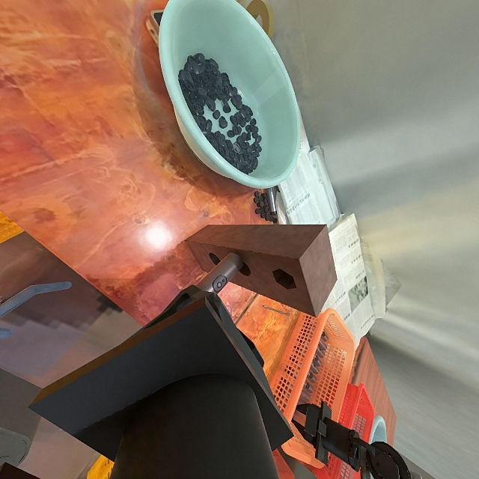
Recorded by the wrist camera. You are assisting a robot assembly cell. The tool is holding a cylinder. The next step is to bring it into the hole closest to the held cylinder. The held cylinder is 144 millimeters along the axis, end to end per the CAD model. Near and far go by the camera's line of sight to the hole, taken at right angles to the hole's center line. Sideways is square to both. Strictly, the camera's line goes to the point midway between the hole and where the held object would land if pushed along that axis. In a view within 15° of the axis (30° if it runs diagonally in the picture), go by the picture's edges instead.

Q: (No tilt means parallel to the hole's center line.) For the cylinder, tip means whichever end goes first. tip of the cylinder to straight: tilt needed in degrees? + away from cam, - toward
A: -6°
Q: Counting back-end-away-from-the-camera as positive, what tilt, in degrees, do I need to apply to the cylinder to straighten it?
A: 6 degrees
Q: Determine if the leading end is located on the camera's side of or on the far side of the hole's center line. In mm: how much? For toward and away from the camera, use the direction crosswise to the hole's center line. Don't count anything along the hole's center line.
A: Can't tell exactly from this view: probably between 15.0 mm to the camera's side and 3.0 mm to the camera's side. A closer look or another angle would help.
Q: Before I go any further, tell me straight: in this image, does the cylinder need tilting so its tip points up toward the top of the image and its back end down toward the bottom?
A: No
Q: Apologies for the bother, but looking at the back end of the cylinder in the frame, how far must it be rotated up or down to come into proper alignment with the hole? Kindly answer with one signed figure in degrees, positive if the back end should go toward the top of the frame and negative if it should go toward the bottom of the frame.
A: +3°
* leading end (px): [235, 260]
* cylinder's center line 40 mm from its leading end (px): [213, 283]
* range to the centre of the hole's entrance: 21.7 cm
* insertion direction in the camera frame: [0.66, -0.54, 0.53]
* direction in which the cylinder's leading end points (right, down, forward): [0.58, -0.53, 0.62]
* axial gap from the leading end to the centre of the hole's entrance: 4.8 mm
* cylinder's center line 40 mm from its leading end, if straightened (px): [210, 282]
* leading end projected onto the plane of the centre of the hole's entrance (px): [238, 257]
